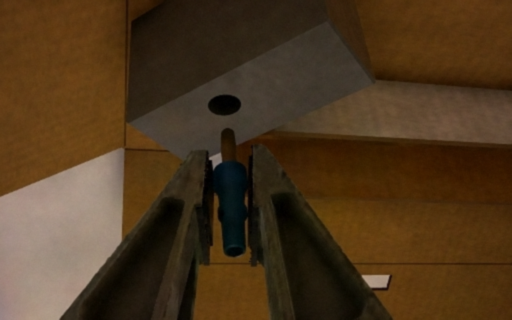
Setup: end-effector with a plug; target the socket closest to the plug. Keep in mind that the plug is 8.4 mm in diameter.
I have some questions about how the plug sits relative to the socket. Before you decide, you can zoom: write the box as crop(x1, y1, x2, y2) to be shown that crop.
crop(140, 80, 340, 280)
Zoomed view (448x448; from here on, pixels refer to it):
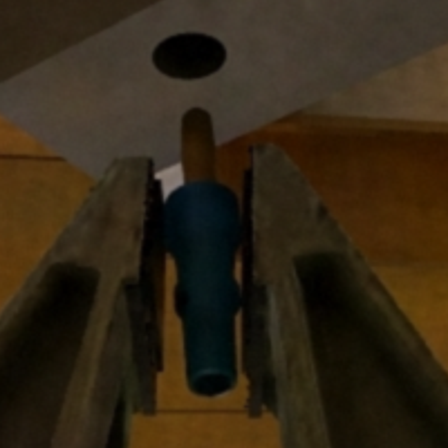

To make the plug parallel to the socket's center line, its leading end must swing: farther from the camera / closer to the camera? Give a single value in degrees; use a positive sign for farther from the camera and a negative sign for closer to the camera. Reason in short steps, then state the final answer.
If it were straight, the plug would be seen about 53° from end-on
It's seen about 43° from end-on
Its rear end leans 53 - 43 = 10° closer to the camera, so its leading end points farther from the camera
Final answer: -10

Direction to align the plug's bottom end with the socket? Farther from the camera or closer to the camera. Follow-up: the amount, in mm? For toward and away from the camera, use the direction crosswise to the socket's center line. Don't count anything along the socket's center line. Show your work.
Leading end at (196, 112), socket at (189, 56)
Gap along the axis ≈ 7.2 mm
Pushed straight in, it lands at (192, 65)
Its miss has a component of 9.3 px farther from the camera
Scale that way ≈ 5.16 px/mm
Offset = 9.3 / 5.16 = 1.8 mm
Final answer: Closer, 1.8 mm

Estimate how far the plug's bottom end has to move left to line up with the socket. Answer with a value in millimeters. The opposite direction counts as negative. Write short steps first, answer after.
Leading end at (196, 112), socket at (189, 56)
Gap along the axis ≈ 7.2 mm
Pushed straight in, it lands at (192, 65)
Its miss has a component of 2.6 px right
Scale that way ≈ 8.2 px/mm
Offset = 2.6 / 8.2 = 0.3 mm
Final answer: 0.3

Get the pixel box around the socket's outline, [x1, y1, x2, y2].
[152, 32, 226, 79]

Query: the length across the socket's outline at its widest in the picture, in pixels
74 px

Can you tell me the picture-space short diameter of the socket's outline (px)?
47 px

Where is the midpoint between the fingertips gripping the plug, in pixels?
(202, 233)

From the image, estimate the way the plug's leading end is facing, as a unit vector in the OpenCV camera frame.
[-0.08, -0.72, 0.69]

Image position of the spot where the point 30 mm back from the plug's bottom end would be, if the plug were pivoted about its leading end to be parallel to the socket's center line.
(212, 338)
